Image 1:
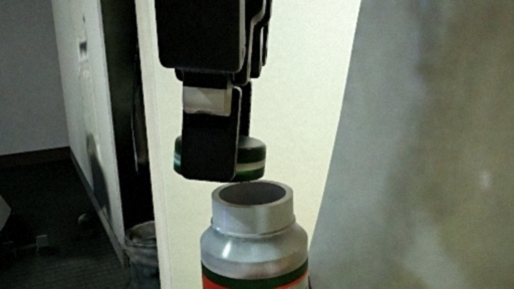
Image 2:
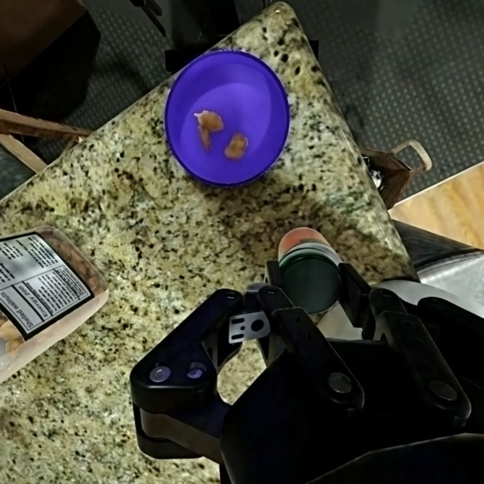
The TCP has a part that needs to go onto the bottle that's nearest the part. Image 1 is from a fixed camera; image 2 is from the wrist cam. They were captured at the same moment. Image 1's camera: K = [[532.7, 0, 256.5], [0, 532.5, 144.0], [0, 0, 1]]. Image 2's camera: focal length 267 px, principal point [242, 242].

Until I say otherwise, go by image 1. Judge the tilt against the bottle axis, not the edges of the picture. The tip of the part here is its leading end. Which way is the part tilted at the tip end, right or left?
Left
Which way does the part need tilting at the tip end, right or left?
Right
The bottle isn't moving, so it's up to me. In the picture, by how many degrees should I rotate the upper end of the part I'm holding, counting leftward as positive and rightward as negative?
7°
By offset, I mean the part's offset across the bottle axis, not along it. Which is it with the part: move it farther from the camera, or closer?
Move it farther from the camera, 7.3 mm.
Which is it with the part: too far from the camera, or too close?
Too close to the camera, 7.3 mm.
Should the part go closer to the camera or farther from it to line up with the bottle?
Farther
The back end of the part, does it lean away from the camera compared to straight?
Yes
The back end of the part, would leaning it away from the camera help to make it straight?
No
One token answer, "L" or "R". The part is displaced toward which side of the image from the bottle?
L
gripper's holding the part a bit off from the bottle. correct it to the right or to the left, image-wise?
to the right
